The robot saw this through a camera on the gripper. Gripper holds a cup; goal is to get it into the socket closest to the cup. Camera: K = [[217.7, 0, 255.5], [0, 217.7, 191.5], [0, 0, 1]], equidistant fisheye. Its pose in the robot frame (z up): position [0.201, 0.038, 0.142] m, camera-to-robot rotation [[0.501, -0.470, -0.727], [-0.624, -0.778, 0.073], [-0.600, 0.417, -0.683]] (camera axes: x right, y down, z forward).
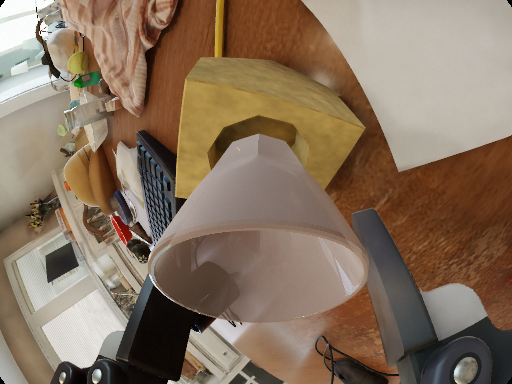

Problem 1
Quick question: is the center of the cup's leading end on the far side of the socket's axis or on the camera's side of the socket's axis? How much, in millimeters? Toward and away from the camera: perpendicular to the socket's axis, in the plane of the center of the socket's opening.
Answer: 0.2 mm to the camera's side
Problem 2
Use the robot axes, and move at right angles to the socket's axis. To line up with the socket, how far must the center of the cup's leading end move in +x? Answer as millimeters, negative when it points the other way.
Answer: -0.1
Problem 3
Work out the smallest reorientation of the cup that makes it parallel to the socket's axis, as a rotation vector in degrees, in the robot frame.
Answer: [8, -2, -3]
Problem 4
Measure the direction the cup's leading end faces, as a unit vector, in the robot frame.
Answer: [-0.24, 0.55, -0.80]
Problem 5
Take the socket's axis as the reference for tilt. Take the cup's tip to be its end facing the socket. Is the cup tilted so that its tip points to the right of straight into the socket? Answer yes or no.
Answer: yes
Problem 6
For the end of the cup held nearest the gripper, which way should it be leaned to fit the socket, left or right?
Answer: right
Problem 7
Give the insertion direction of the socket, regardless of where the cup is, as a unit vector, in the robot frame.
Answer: [-0.18, 0.67, -0.72]
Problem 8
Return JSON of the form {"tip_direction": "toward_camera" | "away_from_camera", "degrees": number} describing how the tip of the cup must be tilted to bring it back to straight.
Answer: {"tip_direction": "toward_camera", "degrees": 7}
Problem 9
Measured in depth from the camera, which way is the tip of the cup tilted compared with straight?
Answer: Away from the camera
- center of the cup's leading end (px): [259, 169]
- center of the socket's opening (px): [259, 161]
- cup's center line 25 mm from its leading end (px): [259, 209]
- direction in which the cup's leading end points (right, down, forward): [0.01, -0.65, 0.76]
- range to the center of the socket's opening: 10.1 cm
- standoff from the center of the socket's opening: 5.6 mm
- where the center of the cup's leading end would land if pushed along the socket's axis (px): [258, 161]
